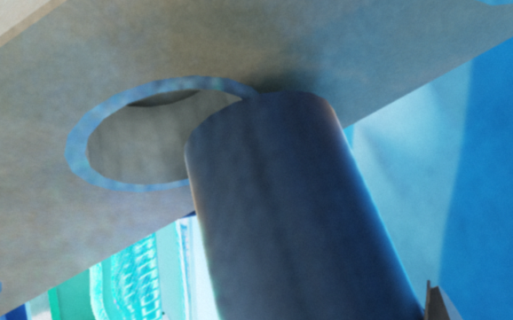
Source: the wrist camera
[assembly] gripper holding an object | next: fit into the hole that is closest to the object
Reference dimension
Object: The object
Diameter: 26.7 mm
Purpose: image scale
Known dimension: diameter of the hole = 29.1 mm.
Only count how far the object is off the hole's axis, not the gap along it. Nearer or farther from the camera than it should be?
nearer
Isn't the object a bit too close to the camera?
Yes
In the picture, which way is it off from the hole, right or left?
right
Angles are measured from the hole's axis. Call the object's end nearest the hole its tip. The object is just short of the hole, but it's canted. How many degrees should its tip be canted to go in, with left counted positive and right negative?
+3°
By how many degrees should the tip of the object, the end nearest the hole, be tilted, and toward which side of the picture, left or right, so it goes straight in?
3° to the left
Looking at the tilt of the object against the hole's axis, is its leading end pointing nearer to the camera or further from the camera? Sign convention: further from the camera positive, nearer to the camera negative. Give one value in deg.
0
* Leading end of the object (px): (262, 139)
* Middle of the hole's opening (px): (177, 142)
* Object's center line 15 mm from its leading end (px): (288, 219)
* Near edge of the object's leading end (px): (256, 94)
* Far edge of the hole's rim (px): (194, 176)
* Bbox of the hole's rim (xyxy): [86, 89, 255, 184]
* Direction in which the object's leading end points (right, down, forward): [-0.31, -0.82, 0.48]
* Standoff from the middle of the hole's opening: 6 mm
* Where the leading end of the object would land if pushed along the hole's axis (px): (252, 114)
